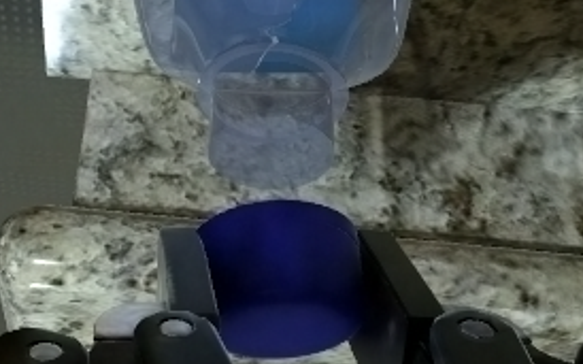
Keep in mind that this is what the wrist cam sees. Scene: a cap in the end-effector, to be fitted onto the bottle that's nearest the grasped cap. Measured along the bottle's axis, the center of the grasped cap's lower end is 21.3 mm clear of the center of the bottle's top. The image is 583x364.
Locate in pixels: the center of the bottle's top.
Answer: (270, 155)
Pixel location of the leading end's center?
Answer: (272, 241)
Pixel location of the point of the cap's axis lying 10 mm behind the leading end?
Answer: (277, 289)
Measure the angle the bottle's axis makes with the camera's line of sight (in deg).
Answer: 56
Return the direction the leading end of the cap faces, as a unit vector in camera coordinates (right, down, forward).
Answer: [0.00, -0.85, 0.52]
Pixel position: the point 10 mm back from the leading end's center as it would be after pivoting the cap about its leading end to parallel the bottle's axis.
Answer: (271, 290)
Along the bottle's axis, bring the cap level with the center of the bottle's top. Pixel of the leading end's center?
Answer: (273, 148)
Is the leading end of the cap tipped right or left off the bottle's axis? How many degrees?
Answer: 5° left
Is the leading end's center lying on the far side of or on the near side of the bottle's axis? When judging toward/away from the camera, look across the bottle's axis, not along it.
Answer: near side
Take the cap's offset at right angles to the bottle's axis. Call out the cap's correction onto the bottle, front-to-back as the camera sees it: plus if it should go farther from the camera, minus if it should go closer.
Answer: +2.5 mm
